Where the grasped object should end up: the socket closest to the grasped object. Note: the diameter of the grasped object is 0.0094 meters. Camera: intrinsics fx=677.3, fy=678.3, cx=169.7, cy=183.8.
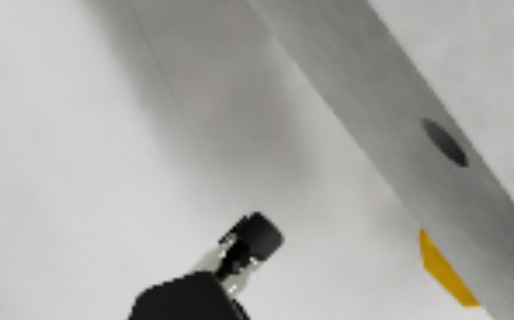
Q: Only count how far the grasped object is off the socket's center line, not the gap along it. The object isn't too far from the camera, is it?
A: Yes, it is.
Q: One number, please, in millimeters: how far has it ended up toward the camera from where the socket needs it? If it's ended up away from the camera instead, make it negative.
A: -4 mm
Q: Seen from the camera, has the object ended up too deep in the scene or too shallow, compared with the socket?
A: Too deep
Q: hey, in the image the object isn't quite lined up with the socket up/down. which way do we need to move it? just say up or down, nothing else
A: down
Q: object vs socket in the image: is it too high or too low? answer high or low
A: high
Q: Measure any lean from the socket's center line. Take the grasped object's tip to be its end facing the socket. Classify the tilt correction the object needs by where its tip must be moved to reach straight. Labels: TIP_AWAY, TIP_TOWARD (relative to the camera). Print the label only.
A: TIP_TOWARD
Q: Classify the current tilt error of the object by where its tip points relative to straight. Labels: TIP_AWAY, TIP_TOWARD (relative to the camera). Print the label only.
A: TIP_AWAY
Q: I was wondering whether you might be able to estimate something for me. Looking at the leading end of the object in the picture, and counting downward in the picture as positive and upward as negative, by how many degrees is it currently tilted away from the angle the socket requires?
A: -5°
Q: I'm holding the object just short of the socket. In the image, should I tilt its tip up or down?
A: Down
